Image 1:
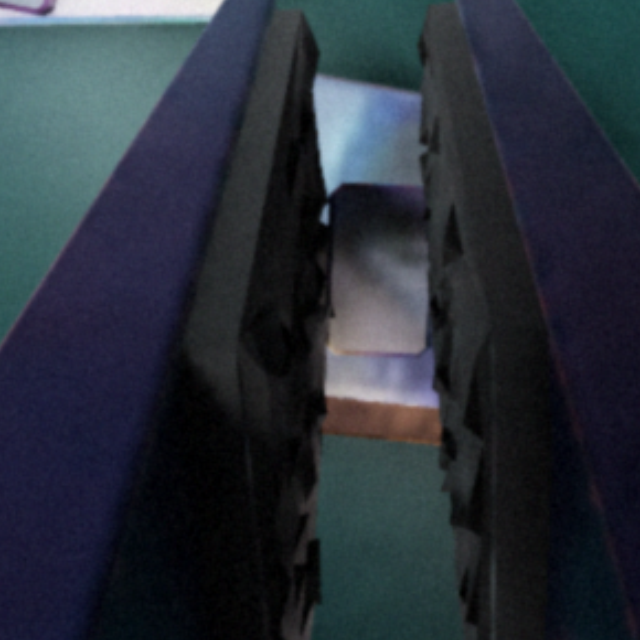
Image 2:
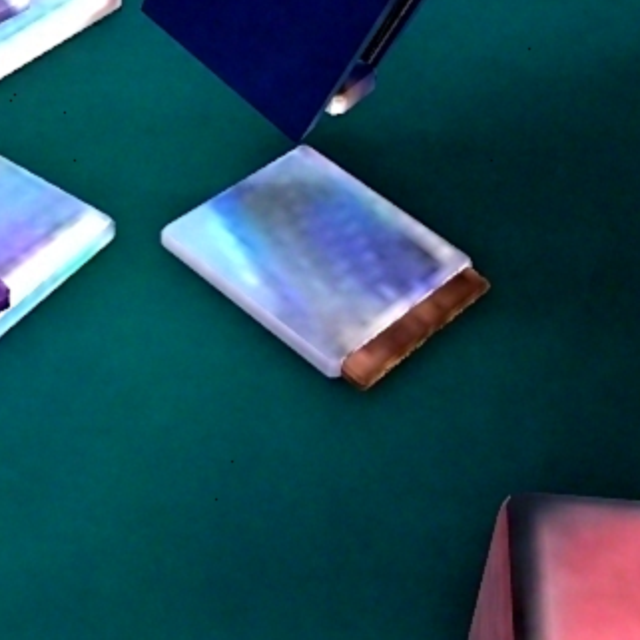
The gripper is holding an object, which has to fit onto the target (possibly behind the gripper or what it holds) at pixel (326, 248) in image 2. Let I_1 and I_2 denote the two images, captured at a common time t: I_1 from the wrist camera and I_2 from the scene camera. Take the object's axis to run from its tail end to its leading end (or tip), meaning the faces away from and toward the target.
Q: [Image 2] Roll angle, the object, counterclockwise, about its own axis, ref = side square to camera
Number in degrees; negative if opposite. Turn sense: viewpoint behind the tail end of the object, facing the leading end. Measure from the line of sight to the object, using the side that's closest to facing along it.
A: -35
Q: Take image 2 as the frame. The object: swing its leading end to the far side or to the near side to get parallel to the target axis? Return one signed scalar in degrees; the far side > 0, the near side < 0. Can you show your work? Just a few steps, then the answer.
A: Leading end at (316, 76)
10 mm back along its center line: (323, 16)
If it were straight, that would be at (322, 15)
The difference has a component of 0.0 px to the far side
At about 5.06 px/mm, that's 0.0 / 5.06 = 0.0 mm
Its tail end leans asin(0.0 / 10) = 0° that way
Final answer: 0
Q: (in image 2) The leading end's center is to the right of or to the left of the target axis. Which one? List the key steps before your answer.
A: Leading end at (316, 76), target at (326, 248)
Gap along the axis ≈ 32.1 mm
Pushed straight on, it lands at (299, 247)
Its miss has a component of 26.4 px left
Scale that way ≈ 7.1 px/mm
Offset = 26.4 / 7.1 = 3.7 mm
Final answer: left
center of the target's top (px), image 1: (404, 268)
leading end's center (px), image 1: (380, 268)
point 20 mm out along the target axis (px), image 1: (406, 289)
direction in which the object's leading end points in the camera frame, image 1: [-0.01, -0.14, 0.99]
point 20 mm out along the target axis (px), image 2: (337, 146)
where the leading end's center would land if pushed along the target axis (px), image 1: (383, 240)
